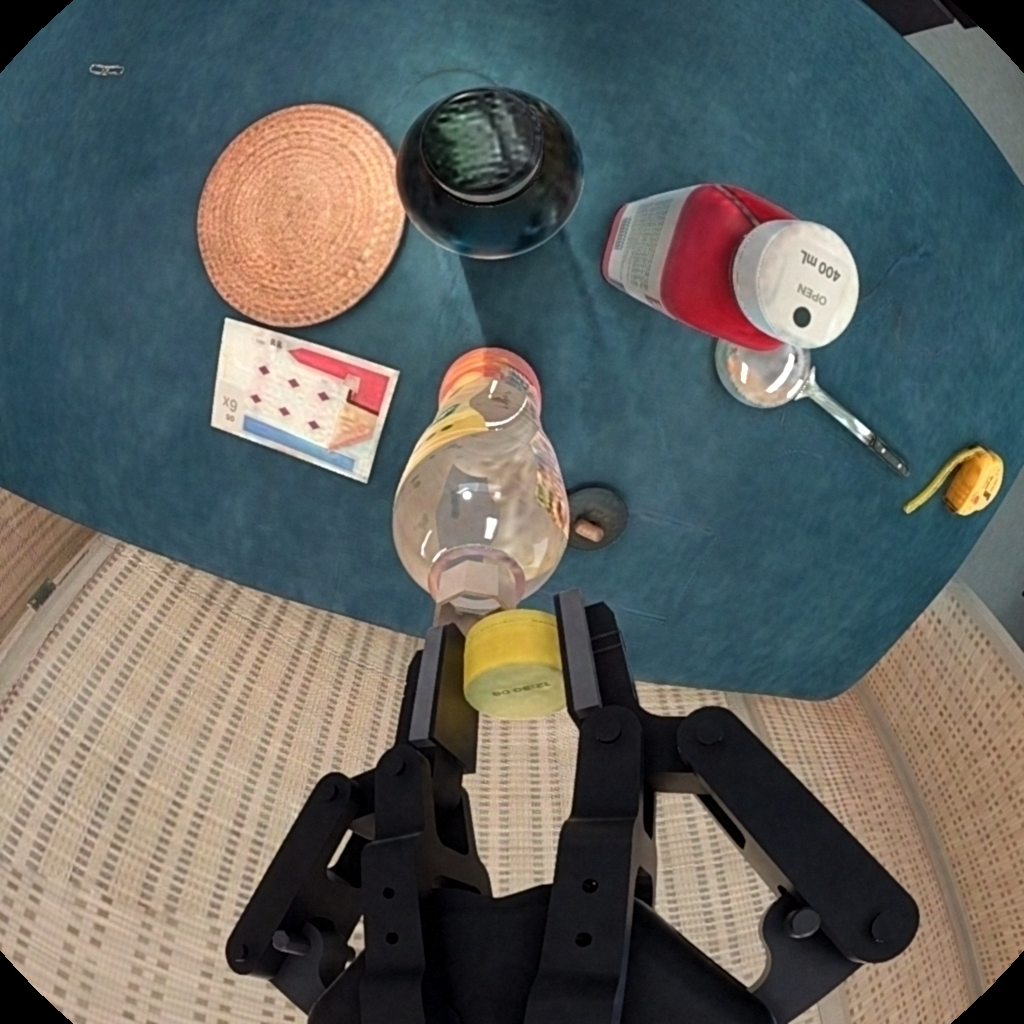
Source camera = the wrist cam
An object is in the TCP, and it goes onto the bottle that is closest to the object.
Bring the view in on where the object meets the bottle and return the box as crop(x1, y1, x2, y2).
crop(350, 490, 640, 780)
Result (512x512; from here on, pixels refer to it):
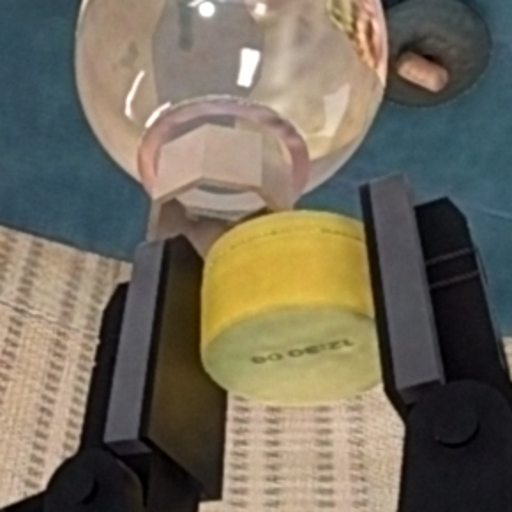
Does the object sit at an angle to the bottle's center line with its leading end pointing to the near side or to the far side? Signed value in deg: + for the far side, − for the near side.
-4.4
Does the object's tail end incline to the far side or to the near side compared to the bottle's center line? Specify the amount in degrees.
far side, 4.4°
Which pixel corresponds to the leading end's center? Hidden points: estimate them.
(299, 271)
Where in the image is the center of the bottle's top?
(218, 231)
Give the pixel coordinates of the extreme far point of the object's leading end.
(294, 322)
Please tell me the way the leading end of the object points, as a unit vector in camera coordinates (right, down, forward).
[-0.03, -0.60, 0.80]
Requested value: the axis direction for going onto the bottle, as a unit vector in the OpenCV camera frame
[-0.01, -0.54, 0.84]
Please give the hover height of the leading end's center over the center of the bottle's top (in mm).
8.8 mm
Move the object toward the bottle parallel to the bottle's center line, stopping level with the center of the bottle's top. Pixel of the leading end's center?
(298, 231)
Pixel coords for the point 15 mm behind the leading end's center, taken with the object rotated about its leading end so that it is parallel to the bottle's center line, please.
(301, 347)
